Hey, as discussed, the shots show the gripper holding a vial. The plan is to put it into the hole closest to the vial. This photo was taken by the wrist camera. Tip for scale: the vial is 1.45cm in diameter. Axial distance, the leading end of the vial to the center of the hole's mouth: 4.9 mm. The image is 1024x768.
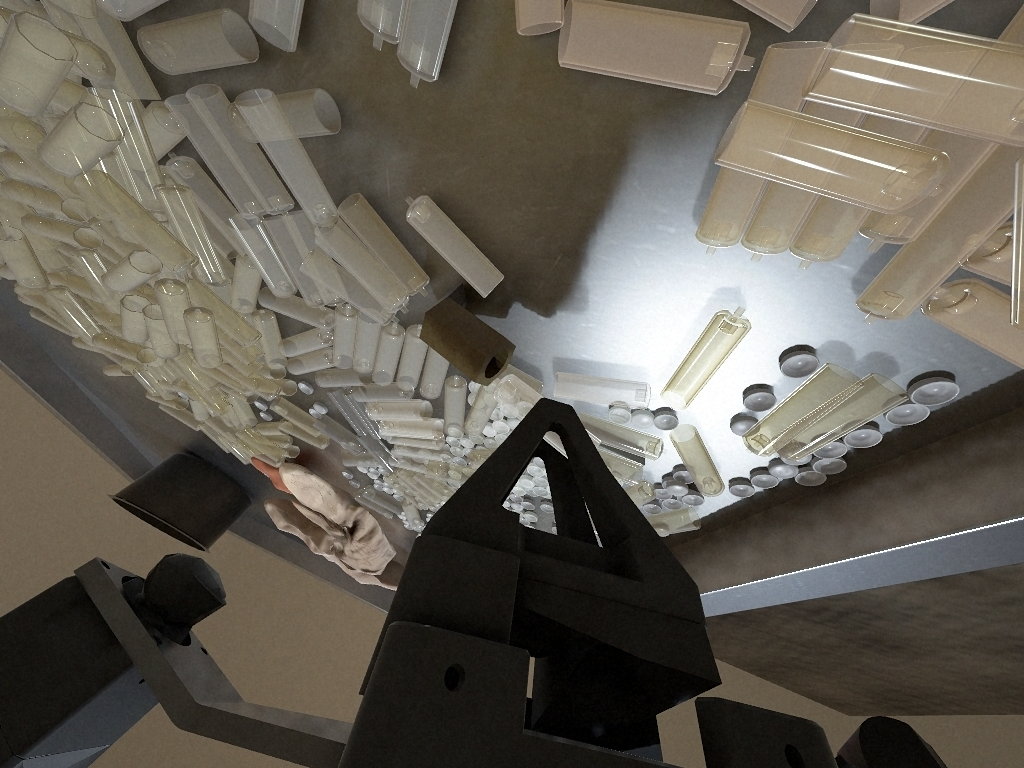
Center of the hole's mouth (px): (496, 364)
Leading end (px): (494, 379)
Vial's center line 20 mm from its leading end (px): (527, 405)
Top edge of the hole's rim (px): (507, 349)
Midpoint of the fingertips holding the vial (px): (549, 414)
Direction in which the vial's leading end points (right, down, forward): [-0.75, -0.58, 0.31]
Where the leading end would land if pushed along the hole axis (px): (487, 373)
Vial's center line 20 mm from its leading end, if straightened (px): (528, 405)
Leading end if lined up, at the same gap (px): (504, 369)
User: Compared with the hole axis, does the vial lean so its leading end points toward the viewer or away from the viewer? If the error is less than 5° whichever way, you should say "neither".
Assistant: neither
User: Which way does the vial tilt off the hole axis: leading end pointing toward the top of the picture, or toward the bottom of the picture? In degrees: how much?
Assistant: 0°
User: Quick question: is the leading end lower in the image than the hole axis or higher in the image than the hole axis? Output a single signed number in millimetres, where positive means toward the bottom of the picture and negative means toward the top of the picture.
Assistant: +6.4
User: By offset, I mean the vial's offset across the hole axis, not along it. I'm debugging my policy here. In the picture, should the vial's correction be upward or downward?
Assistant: Upward
